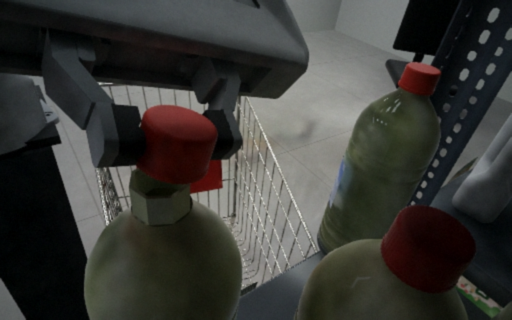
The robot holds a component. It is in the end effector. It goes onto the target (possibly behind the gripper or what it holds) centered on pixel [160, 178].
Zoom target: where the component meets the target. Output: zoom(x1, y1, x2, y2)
zoom(100, 90, 240, 230)
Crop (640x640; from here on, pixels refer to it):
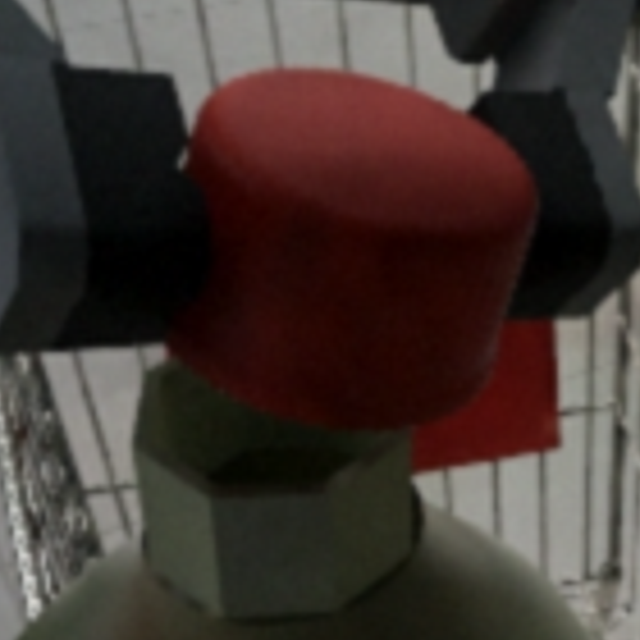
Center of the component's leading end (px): (326, 323)
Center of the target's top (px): (275, 404)
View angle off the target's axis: 50 degrees
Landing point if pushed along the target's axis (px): (328, 371)
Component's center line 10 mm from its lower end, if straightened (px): (321, 232)
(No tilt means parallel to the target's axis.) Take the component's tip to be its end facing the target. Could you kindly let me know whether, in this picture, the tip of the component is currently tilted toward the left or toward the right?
The tip is tilted toward the left.
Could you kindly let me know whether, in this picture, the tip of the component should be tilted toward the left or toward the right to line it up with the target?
The tip should be tilted toward the right.
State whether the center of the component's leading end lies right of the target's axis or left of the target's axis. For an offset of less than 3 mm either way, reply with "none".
Right
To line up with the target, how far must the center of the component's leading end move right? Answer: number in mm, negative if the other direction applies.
-4.9
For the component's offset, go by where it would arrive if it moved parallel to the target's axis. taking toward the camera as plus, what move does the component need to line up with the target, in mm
+4.1 mm
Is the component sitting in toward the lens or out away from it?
out
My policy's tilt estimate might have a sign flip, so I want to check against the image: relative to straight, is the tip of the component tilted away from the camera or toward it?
The tip is tilted toward the camera.
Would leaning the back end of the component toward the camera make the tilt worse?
No
